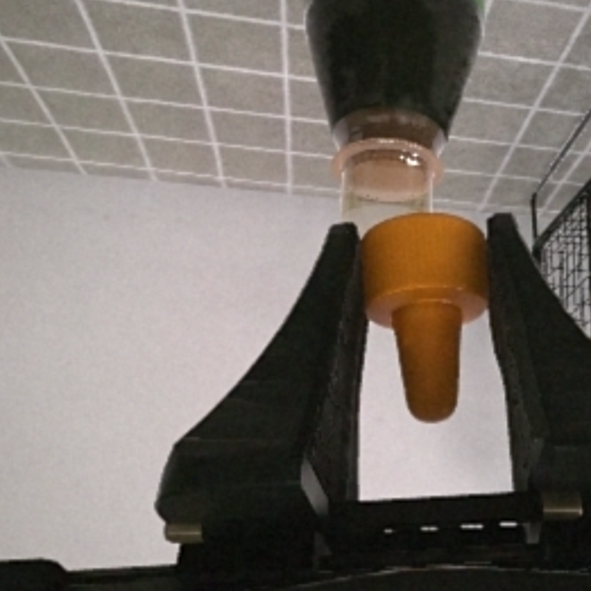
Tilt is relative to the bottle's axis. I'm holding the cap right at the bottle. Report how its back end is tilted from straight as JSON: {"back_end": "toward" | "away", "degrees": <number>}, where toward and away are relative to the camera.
{"back_end": "toward", "degrees": 4}
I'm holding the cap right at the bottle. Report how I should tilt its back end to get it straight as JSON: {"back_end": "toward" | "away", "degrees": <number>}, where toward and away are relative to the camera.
{"back_end": "away", "degrees": 4}
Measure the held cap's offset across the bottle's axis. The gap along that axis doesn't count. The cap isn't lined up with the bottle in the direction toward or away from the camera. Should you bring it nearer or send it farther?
Farther
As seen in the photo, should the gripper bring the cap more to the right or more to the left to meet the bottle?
It should bring it more to the left.
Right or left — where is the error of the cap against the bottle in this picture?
Right
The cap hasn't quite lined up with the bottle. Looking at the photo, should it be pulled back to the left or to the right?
It should be pulled back to the left.
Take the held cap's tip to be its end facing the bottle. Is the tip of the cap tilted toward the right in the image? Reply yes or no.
no
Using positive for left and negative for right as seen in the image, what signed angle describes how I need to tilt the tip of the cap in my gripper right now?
-4°
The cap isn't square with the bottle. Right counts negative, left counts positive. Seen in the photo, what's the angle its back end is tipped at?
-4°
